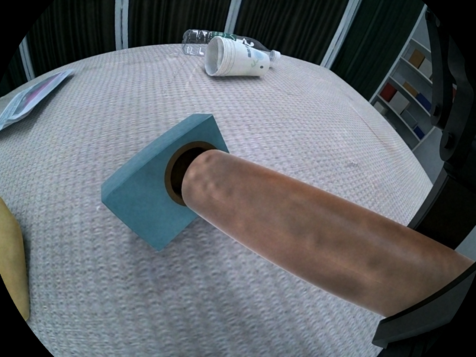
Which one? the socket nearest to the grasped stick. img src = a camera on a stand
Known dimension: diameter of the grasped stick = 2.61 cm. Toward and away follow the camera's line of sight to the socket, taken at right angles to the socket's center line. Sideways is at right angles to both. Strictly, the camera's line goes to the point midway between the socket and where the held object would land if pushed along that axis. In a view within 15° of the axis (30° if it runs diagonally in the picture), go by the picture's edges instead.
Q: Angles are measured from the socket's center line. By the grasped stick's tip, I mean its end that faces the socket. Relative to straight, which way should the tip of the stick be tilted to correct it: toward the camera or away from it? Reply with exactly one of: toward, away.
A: away

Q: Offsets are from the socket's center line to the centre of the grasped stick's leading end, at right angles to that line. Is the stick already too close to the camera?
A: Yes

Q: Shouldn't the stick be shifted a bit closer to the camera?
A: No

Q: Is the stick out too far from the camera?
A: No
